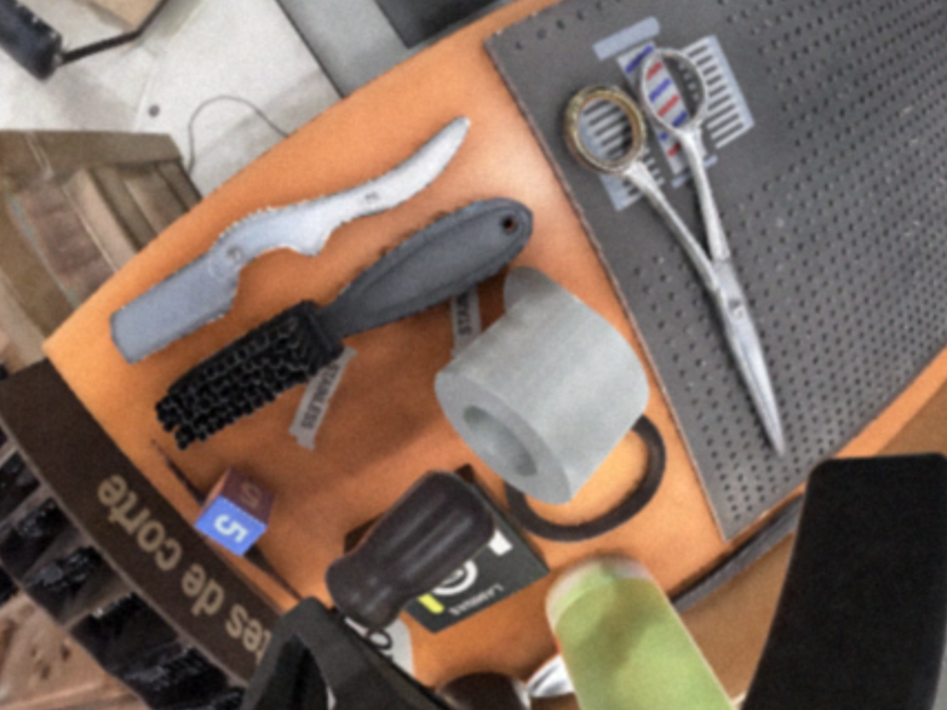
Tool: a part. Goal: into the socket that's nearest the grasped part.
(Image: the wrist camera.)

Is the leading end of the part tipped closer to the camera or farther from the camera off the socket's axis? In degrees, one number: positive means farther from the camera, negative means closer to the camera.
-11
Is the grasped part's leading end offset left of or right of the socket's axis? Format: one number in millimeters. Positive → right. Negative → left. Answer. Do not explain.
4.6
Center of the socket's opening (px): (498, 442)
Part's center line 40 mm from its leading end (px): (364, 591)
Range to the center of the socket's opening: 14.5 cm
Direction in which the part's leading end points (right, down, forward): [0.72, -0.64, 0.27]
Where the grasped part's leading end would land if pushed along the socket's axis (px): (508, 456)
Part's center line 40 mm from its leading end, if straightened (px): (364, 596)
